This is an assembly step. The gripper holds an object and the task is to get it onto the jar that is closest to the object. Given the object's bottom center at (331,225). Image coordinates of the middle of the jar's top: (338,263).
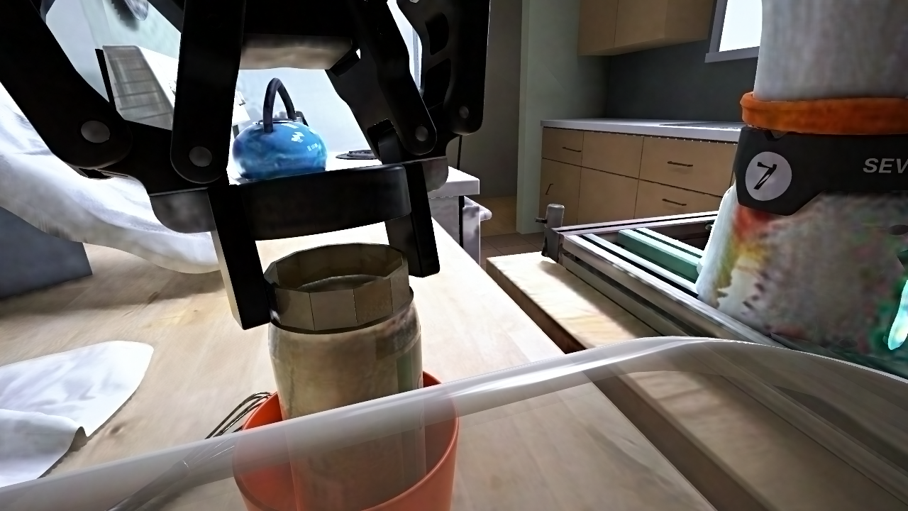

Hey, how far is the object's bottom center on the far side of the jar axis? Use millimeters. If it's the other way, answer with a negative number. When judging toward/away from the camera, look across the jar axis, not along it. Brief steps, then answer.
Bottom at (331,225), jar at (338,263)
Gap along the axis ≈ 11.4 mm
Pushed straight on, it lands at (336,261)
Its miss has a component of 2.4 px away from the camera
Scale that way ≈ 1.08 px/mm
Offset = 2.4 / 1.08 = 2.2 mm
Answer: 2.2
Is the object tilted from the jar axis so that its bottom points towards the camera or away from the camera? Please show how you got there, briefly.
If it were straight, the object would be seen about 75° from end-on
It's seen about 84° from end-on
Its back end leans 84 - 75 = 9° away from the camera, so its bottom points towards the camera
Answer: Towards
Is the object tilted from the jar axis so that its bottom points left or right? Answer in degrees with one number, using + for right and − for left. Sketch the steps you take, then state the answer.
Bottom at (331,225)
10 mm back along its center line: (325,192)
If it were straight, that would be at (327,192)
The difference has a component of 2.4 px left
At about 3.53 px/mm, that's 2.4 / 3.53 = 0.7 mm
Its back end leans asin(0.7 / 10) = 4° that way, so its bottom points right
Answer: 4
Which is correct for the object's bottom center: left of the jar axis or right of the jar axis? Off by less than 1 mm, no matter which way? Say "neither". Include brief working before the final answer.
Bottom at (331,225), jar at (338,263)
Gap along the axis ≈ 11.4 mm
Pushed straight on, it lands at (336,261)
Its miss has a component of 2.1 px left
Scale that way ≈ 3.37 px/mm
Offset = 2.1 / 3.37 = 0.6 mm
Answer: neither
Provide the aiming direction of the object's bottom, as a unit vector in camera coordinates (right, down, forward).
[0.13, 0.97, 0.22]
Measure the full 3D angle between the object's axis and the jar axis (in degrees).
9°
